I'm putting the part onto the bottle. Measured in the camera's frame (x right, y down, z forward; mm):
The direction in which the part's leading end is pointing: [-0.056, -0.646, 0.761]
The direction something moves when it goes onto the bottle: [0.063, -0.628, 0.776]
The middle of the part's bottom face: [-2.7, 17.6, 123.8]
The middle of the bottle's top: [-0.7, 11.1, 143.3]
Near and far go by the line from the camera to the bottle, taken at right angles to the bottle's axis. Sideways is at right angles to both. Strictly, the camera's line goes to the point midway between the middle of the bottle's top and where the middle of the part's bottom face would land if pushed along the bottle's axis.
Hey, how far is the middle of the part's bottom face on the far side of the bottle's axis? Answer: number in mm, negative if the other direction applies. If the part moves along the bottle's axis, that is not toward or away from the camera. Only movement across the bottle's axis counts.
-7

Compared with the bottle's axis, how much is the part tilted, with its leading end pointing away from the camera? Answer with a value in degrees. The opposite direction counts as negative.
-0.8

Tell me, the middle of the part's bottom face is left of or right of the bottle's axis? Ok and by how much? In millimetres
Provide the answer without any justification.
1 mm left

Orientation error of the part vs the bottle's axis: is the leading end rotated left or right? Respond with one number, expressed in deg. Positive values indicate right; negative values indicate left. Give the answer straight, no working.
-6.9
